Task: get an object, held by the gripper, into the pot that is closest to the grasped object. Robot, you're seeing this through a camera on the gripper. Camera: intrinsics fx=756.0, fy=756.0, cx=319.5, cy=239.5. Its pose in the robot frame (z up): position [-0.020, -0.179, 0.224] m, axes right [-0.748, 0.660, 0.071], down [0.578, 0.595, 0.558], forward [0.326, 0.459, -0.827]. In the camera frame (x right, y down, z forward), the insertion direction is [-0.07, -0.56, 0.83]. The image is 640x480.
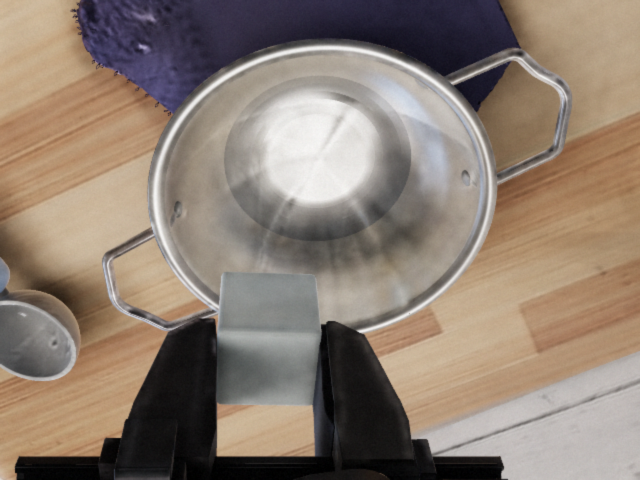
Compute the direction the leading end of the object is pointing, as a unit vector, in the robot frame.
[0.00, 0.01, -1.00]
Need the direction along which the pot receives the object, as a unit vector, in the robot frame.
[0.00, 0.00, -1.00]
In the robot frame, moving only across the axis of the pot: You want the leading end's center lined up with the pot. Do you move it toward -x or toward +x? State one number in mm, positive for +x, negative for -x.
-23
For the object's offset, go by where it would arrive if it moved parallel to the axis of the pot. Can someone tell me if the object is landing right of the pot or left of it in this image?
It's landing left of it.
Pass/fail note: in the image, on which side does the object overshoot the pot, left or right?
Left
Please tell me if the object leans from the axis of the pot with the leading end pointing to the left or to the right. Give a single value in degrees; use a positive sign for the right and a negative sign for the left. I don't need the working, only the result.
0
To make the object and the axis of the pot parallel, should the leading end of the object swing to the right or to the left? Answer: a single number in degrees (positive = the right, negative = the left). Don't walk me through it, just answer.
0
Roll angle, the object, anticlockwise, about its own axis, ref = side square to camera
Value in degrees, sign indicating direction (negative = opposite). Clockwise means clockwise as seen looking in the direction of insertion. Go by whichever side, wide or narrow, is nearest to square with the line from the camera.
-3
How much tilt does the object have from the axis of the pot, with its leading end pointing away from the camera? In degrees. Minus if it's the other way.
1
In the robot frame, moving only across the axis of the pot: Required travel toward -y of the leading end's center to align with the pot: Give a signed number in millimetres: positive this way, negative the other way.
0
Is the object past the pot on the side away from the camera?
Yes
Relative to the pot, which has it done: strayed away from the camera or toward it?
away
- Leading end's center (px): (267, 307)
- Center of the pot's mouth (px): (325, 209)
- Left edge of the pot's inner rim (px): (163, 222)
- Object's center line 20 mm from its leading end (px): (267, 359)
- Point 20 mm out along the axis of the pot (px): (331, 249)
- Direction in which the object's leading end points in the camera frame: [-0.06, -0.55, 0.83]
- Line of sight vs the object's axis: 39°
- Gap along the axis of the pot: 24 mm
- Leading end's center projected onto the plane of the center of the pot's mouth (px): (265, 254)
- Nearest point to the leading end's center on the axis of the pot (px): (332, 259)
